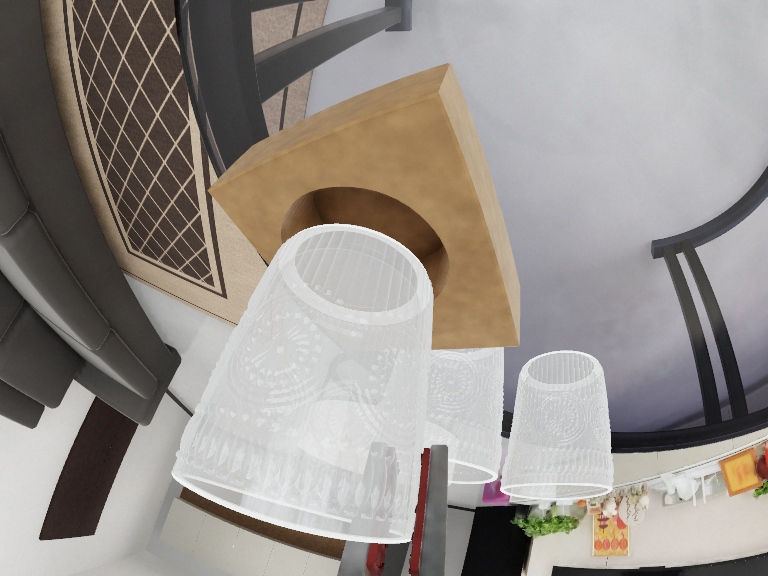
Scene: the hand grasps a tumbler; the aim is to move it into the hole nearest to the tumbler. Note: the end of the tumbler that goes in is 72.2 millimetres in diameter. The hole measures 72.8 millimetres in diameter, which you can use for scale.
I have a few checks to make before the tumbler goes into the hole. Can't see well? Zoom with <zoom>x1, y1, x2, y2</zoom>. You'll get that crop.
<zoom>100, 100, 570, 570</zoom>
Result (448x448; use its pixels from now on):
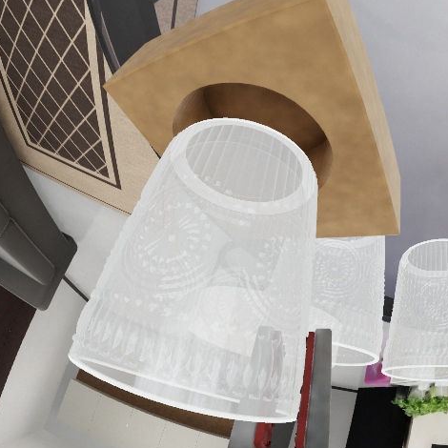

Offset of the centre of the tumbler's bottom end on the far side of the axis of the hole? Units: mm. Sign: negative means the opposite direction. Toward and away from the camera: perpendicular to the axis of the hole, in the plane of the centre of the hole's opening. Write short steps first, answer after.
Leading end at [242, 168], hole at [248, 152]
Gap along the axis ≈ 2.1 mm
Pushed straight in, it lands at [244, 164]
Its miss has a component of 12.7 px further from the camera
Scale that way ≈ 1.43 px/mm
Offset = 12.7 / 1.43 = 8.9 mm
Final answer: +8.9

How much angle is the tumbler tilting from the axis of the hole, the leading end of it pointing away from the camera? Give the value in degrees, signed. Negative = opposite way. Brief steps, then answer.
Leading end at [242, 168]
50 mm back along its center line: [213, 272]
If it were straight, that would be at [203, 268]
The difference has a component of 0.9 px further from the camera
At about 0.85 px/mm, that's 0.9 / 0.85 = 1.1 mm
Its tail end leans asin(1.1 / 50) = 1° that way, so its leading end points nearer to the camera
Final answer: -1

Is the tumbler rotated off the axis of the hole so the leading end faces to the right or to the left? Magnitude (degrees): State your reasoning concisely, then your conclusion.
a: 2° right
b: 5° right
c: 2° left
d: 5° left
Leading end at [242, 168]
50 mm back along its center line: [213, 272]
If it were straight, that would be at [203, 268]
The difference has a component of 11.0 px to the right
At about 2.69 px/mm, that's 11.0 / 2.69 = 4.1 mm
Its tail end leans asin(4.1 / 50) = 5° that way, so its leading end points to the left
Final answer: d
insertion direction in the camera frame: [0.25, -0.75, 0.61]
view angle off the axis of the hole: 50°
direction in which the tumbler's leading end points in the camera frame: [0.18, -0.79, 0.58]
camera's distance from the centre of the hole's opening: 14.1 cm
